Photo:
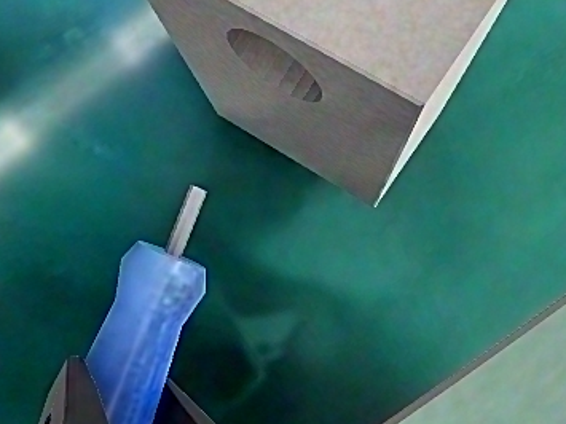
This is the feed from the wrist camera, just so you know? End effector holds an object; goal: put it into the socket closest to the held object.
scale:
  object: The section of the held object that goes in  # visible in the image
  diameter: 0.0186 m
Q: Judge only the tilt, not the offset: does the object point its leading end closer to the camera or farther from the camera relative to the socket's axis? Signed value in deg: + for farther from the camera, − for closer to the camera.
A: 1
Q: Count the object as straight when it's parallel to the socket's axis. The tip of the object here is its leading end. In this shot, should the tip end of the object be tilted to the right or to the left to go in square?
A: It should be tilted to the right.
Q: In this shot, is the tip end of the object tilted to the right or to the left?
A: It's tilted to the left.
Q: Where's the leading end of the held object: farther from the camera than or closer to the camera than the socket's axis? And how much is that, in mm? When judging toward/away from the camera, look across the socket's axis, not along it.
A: 0.6 mm farther
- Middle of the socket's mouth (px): (274, 67)
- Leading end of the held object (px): (198, 188)
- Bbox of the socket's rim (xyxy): [226, 28, 322, 102]
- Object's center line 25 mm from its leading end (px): (157, 291)
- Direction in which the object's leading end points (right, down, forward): [0.38, -0.91, -0.18]
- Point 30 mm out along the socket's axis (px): (198, 190)
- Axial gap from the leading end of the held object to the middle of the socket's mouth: 29.6 mm
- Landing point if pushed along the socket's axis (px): (273, 67)
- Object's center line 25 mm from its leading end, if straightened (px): (141, 282)
